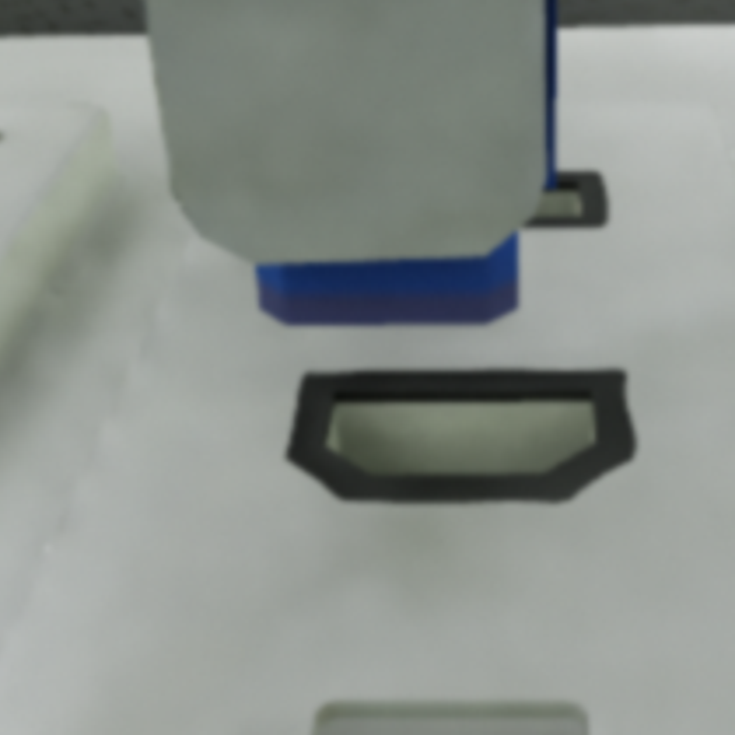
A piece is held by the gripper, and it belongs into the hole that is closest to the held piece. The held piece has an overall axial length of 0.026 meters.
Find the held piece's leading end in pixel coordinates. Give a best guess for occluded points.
(391, 294)
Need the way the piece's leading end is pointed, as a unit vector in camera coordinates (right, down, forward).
[0.02, 0.90, 0.44]
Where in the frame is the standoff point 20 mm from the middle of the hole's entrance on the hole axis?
(449, 161)
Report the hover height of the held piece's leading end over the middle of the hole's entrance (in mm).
10.6
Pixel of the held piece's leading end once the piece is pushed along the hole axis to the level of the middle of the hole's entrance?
(399, 431)
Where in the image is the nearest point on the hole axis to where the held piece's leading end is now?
(454, 293)
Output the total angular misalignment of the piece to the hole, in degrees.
0.5
